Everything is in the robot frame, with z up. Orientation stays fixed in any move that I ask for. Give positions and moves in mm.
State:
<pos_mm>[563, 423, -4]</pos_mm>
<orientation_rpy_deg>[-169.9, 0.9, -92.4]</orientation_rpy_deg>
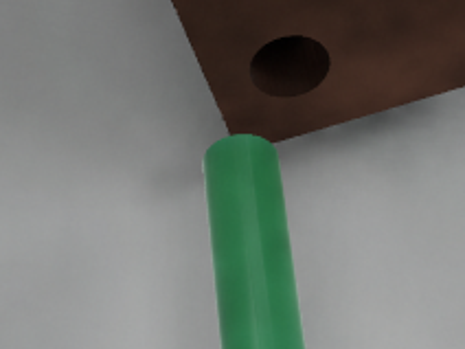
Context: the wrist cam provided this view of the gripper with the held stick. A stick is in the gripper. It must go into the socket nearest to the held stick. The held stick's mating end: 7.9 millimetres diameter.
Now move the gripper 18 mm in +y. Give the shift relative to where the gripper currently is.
[0, 18, 0]
